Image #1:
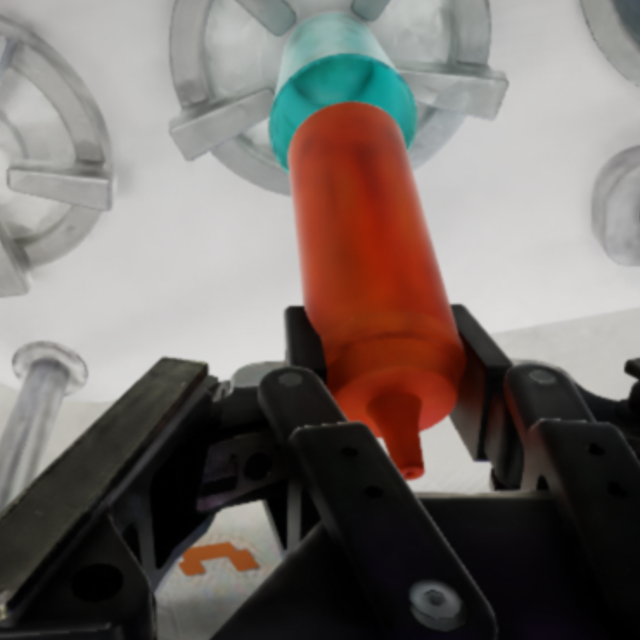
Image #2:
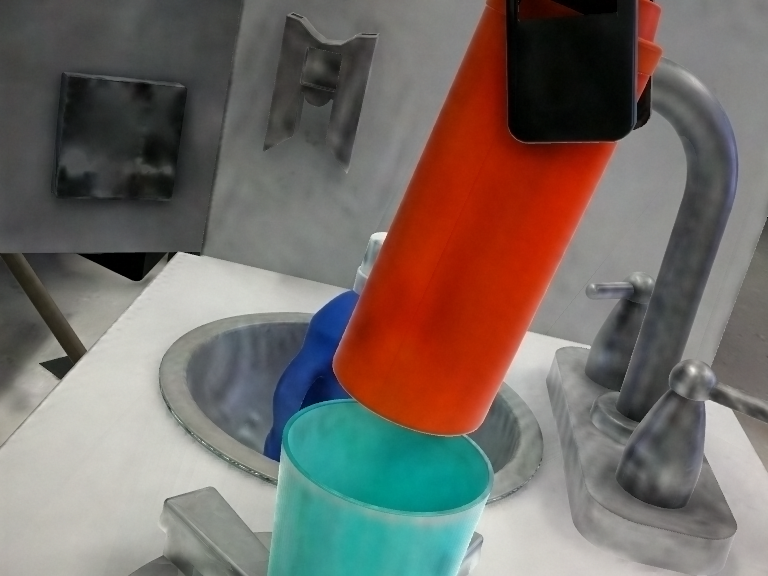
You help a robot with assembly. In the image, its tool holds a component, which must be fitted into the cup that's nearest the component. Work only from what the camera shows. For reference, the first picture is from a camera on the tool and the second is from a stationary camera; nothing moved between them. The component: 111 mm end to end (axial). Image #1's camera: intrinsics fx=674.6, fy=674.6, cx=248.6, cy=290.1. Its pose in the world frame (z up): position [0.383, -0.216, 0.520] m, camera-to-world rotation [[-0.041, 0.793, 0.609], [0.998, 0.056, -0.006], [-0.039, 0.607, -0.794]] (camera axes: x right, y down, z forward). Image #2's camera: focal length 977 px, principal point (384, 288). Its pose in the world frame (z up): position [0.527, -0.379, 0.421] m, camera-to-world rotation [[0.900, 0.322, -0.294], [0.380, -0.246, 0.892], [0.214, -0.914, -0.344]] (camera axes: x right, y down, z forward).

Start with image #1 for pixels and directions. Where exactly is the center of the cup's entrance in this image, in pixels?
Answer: (342, 128)

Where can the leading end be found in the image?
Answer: (345, 151)

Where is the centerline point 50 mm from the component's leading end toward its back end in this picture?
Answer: (366, 260)

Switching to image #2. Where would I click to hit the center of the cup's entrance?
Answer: (389, 451)

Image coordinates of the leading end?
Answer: (406, 391)

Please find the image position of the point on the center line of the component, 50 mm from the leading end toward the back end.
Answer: (495, 185)

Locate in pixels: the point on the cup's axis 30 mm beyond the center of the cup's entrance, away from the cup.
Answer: (419, 332)

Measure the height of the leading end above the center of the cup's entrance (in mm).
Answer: 15.7 mm

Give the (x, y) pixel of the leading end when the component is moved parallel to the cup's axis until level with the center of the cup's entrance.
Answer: (391, 452)

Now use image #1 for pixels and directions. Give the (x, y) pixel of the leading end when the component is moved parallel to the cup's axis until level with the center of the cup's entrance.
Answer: (341, 130)

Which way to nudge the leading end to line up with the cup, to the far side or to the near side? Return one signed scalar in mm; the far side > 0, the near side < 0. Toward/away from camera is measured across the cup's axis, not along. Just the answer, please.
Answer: -0.5

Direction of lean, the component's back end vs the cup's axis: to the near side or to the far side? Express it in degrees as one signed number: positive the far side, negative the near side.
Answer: 8

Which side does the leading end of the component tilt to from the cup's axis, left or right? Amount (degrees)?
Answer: Left, 1°
